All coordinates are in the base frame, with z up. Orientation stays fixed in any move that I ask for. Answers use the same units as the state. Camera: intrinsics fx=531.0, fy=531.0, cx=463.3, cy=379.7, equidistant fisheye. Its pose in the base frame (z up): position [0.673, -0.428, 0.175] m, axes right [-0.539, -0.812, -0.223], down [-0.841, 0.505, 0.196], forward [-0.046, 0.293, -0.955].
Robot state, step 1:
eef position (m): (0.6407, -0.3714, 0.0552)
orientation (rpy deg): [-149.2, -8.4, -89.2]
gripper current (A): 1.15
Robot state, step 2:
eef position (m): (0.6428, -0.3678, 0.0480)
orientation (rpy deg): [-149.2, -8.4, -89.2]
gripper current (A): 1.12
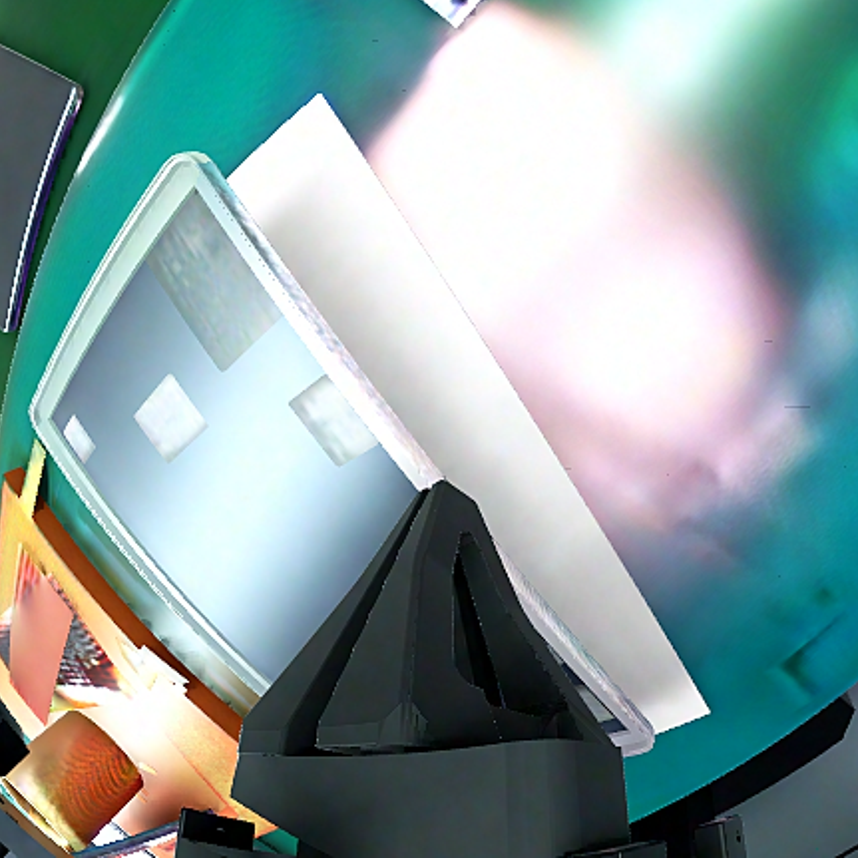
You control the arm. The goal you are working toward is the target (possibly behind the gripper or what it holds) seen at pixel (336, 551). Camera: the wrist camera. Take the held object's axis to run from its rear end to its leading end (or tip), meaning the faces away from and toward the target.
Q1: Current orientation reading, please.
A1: [-149.2, -8.4, -89.2]
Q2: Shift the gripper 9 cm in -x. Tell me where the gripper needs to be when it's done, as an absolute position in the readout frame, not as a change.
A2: (0.5528, -0.3678, 0.0480)
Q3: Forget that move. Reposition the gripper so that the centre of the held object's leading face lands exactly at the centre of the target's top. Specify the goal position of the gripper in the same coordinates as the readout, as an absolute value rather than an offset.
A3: (0.6403, -0.3699, 0.0199)
